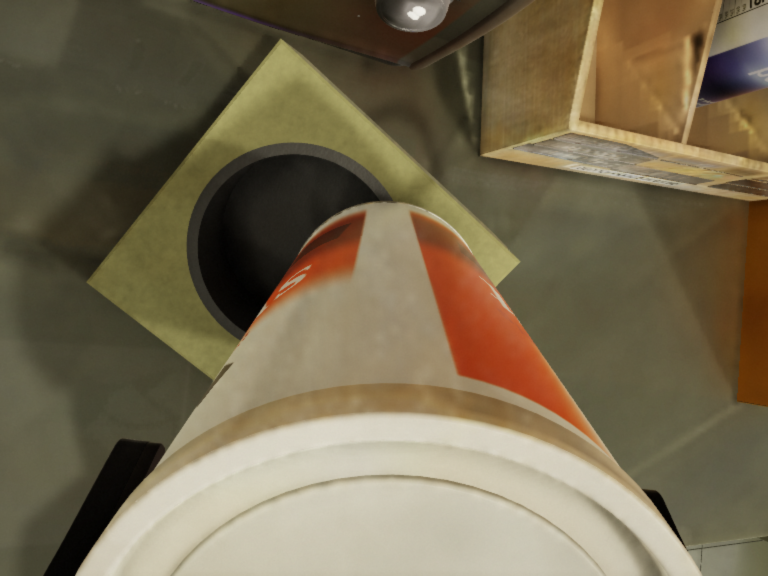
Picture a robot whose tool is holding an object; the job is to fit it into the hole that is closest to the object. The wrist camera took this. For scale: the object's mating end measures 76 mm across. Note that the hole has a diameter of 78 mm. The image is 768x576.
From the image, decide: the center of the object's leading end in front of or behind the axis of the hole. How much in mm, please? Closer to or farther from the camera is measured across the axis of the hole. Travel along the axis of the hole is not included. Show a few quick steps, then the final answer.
Leading end at [385, 296], hole at [297, 255]
Gap along the axis ≈ 2.5 mm
Pushed straight in, it lands at [385, 294]
Its miss has a component of 18.3 px away from the viewer
Scale that way ≈ 2.43 px/mm
Offset = 18.3 / 2.43 = 7.5 mm
Final answer: Behind, 7.5 mm
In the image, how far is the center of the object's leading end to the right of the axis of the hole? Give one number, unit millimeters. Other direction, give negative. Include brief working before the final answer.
Leading end at [385, 296], hole at [297, 255]
Gap along the axis ≈ 2.5 mm
Pushed straight in, it lands at [385, 294]
Its miss has a component of 94.6 px to the right
Scale that way ≈ 2.52 px/mm
Offset = 94.6 / 2.52 = 37.5 mm
Final answer: 37.5
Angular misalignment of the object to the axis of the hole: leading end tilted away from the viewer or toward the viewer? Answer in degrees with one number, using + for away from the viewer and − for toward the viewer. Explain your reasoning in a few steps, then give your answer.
If it were straight, the object would be seen about 17° from end-on
It's seen about 16° from end-on
Its back end leans 17 - 16 = 1° toward the viewer, so its leading end points away from the viewer
Final answer: 1
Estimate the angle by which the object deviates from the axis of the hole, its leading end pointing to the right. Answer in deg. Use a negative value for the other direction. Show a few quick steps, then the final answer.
Leading end at [385, 296]
50 mm back along its center line: [385, 339]
If it were straight, that would be at [387, 342]
The difference has a component of 2.0 px to the left
At about 3.13 px/mm, that's 2.0 / 3.13 = 0.6 mm
Its back end leans asin(0.6 / 50) = 1° that way, so its leading end points to the right
Final answer: 1
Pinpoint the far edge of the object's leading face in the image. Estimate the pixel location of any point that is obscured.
[363, 382]
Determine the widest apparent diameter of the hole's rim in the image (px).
201 px
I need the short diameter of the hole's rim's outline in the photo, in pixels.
191 px
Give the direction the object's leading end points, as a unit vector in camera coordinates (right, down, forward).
[0.00, -0.26, 0.97]
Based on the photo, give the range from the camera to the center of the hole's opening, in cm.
24.2 cm
